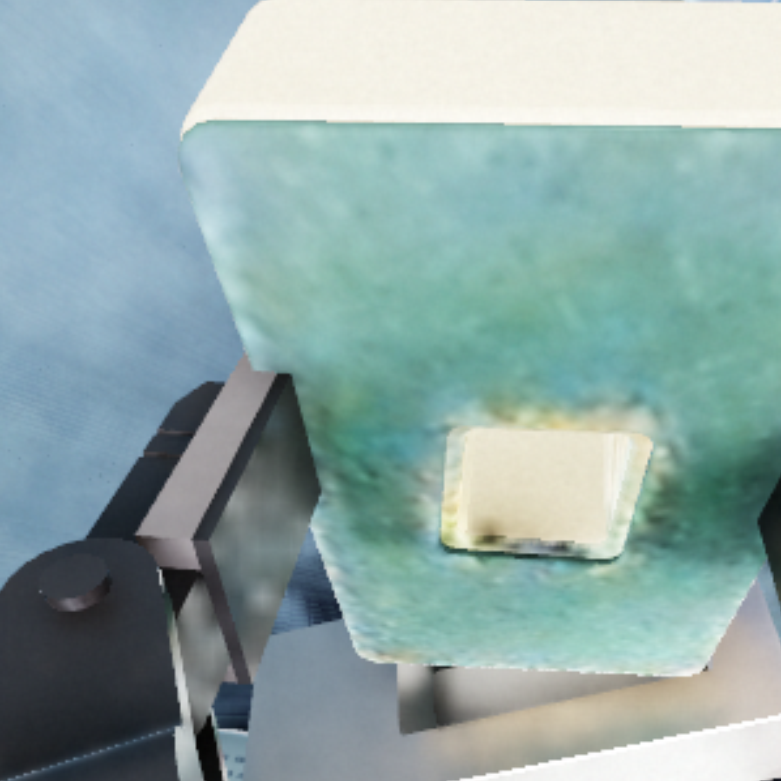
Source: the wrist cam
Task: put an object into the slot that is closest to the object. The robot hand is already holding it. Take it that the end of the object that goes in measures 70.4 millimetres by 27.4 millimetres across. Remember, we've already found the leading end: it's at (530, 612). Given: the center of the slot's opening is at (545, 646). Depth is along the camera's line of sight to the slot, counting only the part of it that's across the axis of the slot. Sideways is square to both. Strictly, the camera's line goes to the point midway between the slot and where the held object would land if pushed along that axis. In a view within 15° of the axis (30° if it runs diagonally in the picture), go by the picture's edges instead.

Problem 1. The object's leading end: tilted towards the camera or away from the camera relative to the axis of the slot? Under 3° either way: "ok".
away
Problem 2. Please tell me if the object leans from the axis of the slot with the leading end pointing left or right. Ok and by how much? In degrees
14° left
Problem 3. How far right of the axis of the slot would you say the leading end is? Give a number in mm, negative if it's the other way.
0.3
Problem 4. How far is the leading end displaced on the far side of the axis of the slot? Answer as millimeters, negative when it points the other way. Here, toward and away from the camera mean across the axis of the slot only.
0.4
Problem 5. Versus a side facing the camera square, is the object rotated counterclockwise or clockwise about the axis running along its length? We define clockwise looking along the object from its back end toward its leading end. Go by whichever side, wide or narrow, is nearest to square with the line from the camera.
counterclockwise
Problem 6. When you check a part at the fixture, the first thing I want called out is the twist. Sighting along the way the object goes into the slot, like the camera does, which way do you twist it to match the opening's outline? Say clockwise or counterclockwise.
counterclockwise
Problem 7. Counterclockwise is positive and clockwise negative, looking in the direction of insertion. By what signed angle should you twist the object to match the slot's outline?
+9°
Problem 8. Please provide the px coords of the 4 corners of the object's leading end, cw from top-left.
(384, 550), (680, 565), (691, 679), (364, 663)
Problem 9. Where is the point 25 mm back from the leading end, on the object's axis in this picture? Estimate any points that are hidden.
(536, 546)
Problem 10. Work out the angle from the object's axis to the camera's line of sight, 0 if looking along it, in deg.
29
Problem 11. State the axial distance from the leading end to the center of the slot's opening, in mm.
15.0
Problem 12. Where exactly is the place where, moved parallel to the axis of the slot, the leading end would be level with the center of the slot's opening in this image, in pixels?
(546, 644)
